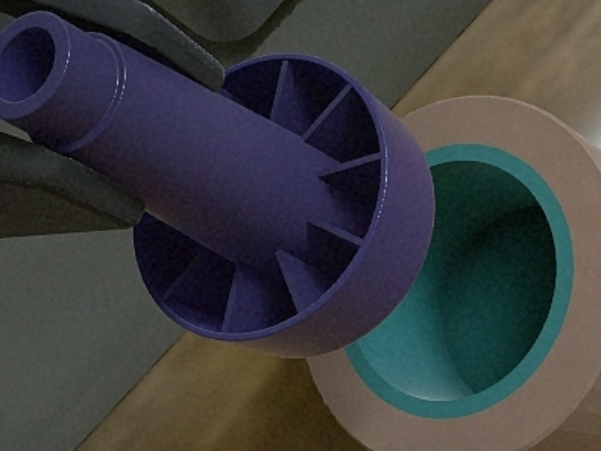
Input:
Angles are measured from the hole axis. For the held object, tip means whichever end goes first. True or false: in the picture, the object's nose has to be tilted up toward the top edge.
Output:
True
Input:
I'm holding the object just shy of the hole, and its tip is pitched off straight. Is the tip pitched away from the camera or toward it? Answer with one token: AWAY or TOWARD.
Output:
AWAY
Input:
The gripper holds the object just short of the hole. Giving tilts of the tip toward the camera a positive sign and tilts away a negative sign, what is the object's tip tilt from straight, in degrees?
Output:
-5°
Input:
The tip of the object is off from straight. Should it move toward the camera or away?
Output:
toward
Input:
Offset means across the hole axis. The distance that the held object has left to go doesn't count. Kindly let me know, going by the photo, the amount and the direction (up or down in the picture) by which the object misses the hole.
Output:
Up, 0.7 mm
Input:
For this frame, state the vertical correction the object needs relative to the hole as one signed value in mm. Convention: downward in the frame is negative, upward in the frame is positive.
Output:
-0.7 mm
